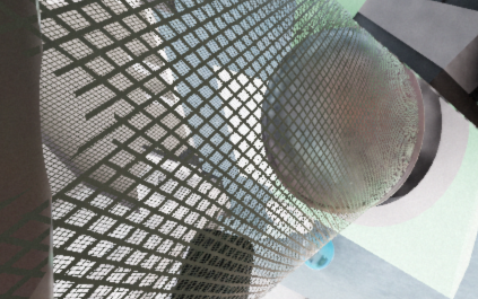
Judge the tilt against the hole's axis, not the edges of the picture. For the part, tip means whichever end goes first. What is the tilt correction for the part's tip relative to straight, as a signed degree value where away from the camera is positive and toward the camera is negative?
-9°

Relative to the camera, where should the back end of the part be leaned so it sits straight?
Away from the camera
